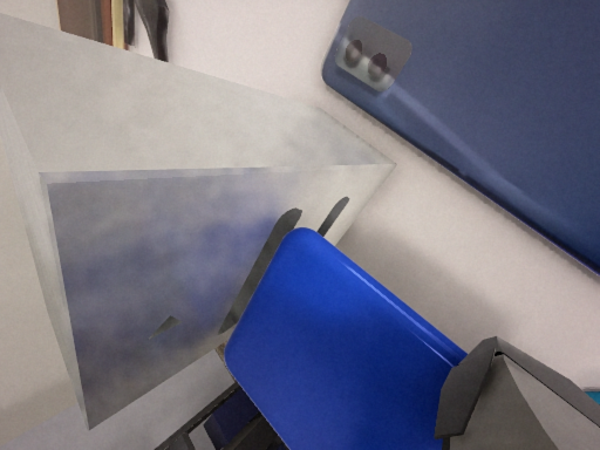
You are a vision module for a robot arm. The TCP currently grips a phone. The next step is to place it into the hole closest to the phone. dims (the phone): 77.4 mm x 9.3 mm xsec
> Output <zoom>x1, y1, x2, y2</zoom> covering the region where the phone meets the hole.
<zoom>130, 90, 490, 450</zoom>
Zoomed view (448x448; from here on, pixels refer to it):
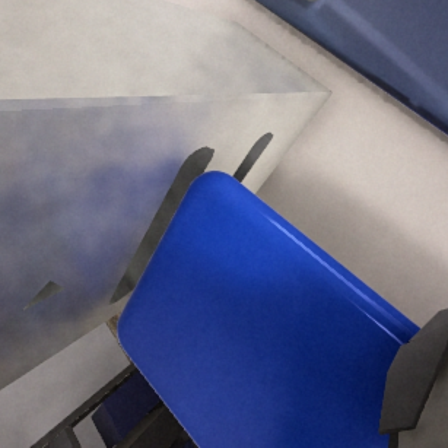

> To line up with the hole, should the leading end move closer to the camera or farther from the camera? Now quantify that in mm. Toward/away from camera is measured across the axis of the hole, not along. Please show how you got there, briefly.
Leading end at (152, 257), hole at (152, 240)
Gap along the axis ≈ 4.1 mm
Pushed straight in, it lands at (145, 246)
Its miss has a component of 0.1 px closer to the camera
Scale that way ≈ 0.98 px/mm
Offset = 0.1 / 0.98 = 0.1 mm
Answer: farther, 0.1 mm

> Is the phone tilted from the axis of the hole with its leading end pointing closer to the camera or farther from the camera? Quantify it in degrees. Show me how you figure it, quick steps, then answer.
If it were straight, the phone would be seen about 74° from end-on
It's seen about 73° from end-on
Its rear end leans 74 - 73 = 1° closer to the camera, so its leading end points farther from the camera
Answer: farther, 1°

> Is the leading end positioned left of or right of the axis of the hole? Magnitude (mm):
left, 2.9 mm

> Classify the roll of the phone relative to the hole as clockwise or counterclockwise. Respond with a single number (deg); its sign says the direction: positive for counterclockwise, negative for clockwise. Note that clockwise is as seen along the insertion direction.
-7

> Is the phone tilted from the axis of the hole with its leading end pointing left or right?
left

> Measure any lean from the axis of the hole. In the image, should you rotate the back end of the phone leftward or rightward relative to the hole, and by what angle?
Leftward, 6°
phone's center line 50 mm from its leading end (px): (283, 395)
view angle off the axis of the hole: 72°
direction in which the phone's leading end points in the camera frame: [-0.72, -0.59, 0.35]
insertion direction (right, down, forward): [-0.65, -0.67, 0.36]
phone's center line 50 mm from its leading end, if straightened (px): (268, 412)
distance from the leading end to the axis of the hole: 2.9 mm
